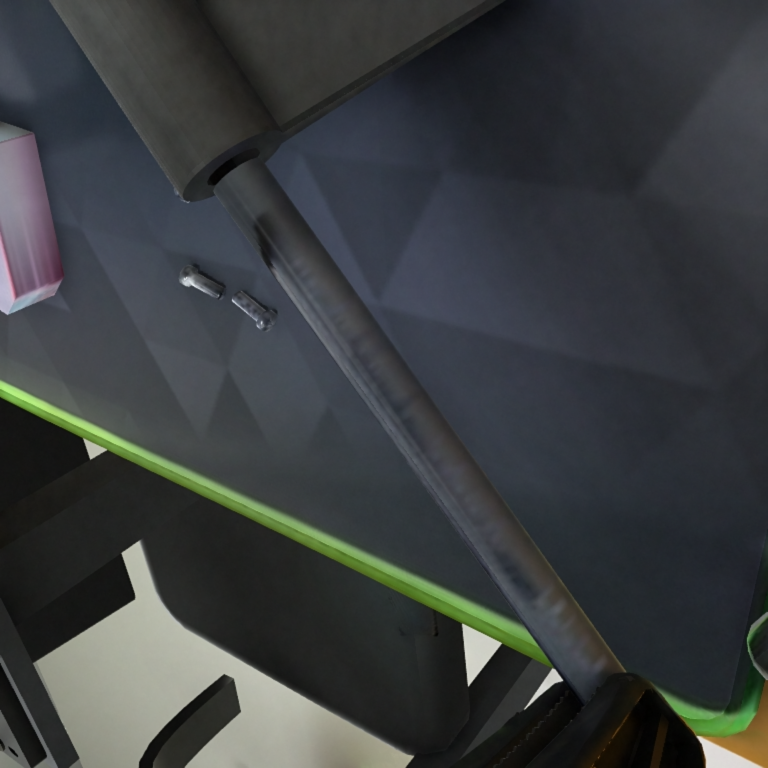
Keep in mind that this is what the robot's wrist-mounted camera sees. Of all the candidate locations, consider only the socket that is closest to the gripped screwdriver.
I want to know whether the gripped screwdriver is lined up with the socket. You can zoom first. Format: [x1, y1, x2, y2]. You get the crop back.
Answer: [100, 70, 410, 380]
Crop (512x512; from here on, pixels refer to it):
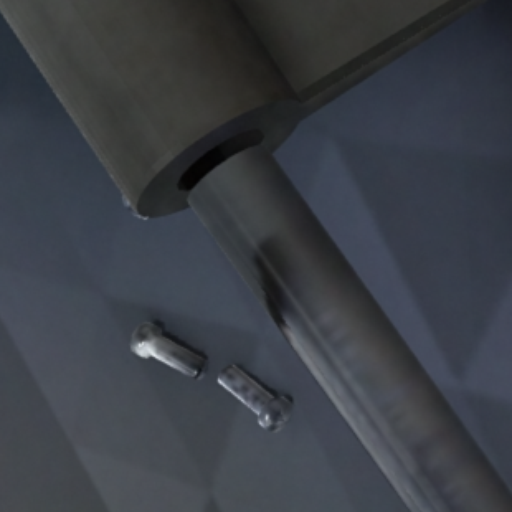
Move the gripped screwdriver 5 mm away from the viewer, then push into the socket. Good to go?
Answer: Not yet. Tilt the gripped screwdriver's tail end 2.0° to the left, pivoting on its leading end. Then make that move, and push it straight in.
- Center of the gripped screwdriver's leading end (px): (227, 174)
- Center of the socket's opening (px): (221, 160)
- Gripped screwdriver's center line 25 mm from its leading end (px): (423, 448)
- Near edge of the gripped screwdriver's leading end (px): (219, 163)
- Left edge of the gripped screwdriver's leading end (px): (187, 202)
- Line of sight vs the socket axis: 74.4°
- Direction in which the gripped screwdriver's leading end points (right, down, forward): [-0.58, -0.81, -0.05]
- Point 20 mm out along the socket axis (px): (364, 376)
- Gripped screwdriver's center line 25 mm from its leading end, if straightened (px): (413, 455)
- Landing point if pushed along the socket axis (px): (208, 147)
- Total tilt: 2.1°
